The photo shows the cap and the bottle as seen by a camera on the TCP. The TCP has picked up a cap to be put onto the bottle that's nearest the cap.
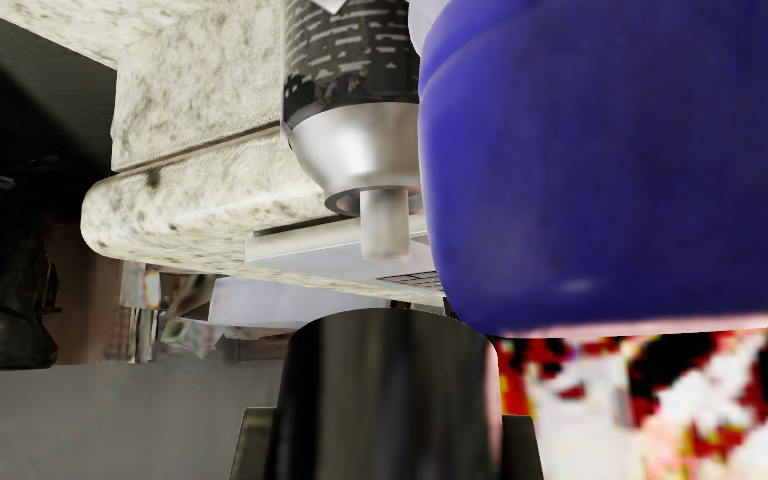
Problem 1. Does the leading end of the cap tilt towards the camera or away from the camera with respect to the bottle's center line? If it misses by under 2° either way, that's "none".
Away
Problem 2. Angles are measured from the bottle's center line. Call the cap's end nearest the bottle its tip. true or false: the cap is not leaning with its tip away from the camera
false
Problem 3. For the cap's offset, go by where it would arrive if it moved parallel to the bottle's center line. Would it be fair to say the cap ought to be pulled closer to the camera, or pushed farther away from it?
pulled
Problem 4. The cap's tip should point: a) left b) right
a
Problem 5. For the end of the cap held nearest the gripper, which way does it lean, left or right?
left
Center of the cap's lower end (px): (390,361)
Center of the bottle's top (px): (386,258)
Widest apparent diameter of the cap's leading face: 211 px
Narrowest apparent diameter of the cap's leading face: 96 px
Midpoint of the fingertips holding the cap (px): (387,419)
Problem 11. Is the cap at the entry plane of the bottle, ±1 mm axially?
No
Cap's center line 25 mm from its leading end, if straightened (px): (394,469)
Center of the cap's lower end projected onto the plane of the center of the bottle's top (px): (387,261)
